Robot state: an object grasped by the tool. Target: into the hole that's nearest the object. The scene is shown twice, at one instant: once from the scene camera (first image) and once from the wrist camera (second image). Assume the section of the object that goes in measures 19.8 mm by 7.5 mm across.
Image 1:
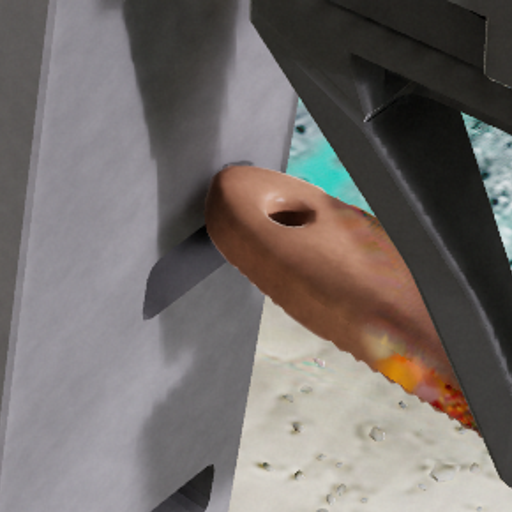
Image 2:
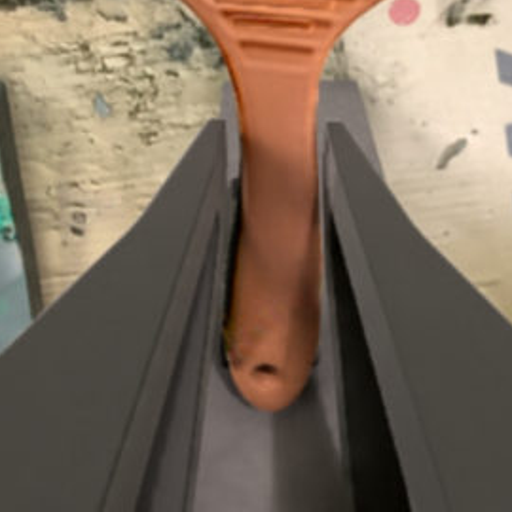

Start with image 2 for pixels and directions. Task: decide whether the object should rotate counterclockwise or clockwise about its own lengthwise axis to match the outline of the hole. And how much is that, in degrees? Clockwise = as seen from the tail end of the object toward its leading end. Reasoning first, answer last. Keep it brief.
Across its leading end, its midline runs from (253, 395) to (285, 399)
Matched to the hole, that would run from (253, 397) to (286, 397)
So it's rolled about 8° clockwise
Answer: 8° counterclockwise
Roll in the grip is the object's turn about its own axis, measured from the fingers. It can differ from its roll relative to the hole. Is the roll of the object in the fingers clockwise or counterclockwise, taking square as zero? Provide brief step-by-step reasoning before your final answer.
Across its leading end, its midline runs from (253, 395) to (285, 399)
Square in the fingers, that would run from (253, 397) to (286, 397)
So it's rolled about 6° clockwise
Answer: clockwise
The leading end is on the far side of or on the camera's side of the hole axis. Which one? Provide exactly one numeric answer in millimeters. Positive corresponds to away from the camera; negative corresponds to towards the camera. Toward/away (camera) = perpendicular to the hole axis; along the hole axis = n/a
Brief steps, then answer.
Image 2: leading end at (269, 397), hole at (269, 345)
Image 1: leading end at (214, 186), hole at (201, 253)
Let g be the gap along the axis, d the offset away from image 2's camera, and s the offset to the right in image 2
s ≈ 0.2 mm
In image 2 it looks -9.4 mm out along the axis: 0.6 g + 0.8 d = -9.4
In image 1 it looks -3.3 mm out along the axis: 0.92 g + 0.29 d - 0.28 s = -3.3
Solving: g = 0.2 mm, d = -11.9 mm
Answer: -11.9
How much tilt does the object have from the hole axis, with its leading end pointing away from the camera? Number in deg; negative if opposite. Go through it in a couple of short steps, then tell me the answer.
If it were straight, the object would be seen about 33° from end-on
It's seen about 34° from end-on
Its tail end leans 34 - 33 = 1° away from the camera, so its leading end points towards the camera
Answer: -1
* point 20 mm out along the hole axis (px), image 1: (322, 331)
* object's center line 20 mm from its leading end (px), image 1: (337, 267)
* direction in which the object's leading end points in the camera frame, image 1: [-0.79, -0.52, 0.33]
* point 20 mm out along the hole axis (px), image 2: (270, 281)
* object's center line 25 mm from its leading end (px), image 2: (270, 310)
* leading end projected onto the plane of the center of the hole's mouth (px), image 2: (269, 398)
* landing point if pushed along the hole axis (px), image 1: (213, 185)
